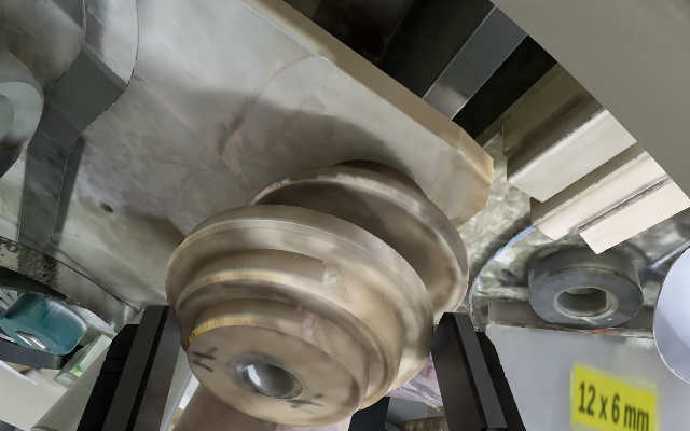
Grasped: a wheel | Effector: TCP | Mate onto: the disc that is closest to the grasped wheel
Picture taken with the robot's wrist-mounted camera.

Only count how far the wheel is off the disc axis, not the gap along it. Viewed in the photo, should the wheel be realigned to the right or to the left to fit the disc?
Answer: Right

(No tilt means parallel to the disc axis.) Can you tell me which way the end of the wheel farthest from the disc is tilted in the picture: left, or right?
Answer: Right

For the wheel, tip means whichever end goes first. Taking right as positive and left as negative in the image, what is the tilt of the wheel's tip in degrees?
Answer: -3°

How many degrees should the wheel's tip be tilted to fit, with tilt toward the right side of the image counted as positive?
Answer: 3°

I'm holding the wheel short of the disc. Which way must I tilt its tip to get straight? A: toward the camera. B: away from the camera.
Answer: A

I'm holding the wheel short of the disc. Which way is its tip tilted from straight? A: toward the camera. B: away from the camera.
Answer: B

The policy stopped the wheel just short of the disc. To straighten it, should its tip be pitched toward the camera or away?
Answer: Its tip should be pitched toward the camera.
